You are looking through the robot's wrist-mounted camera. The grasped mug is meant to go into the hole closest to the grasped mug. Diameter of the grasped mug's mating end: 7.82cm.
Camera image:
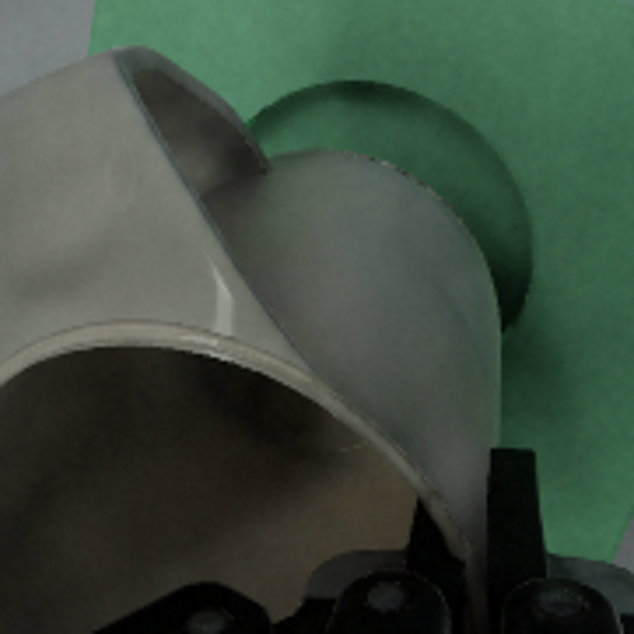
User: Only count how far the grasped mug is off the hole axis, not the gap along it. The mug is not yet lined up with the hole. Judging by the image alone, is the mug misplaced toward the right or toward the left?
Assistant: Toward the left
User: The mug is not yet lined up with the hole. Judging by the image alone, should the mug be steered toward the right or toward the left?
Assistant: Toward the right
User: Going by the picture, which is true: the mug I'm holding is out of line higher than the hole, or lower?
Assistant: lower
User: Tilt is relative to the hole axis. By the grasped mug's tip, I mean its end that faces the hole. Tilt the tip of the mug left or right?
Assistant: Right
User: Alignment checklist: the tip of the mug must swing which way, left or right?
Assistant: right
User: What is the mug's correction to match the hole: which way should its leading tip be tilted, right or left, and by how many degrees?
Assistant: Right, 6 degrees
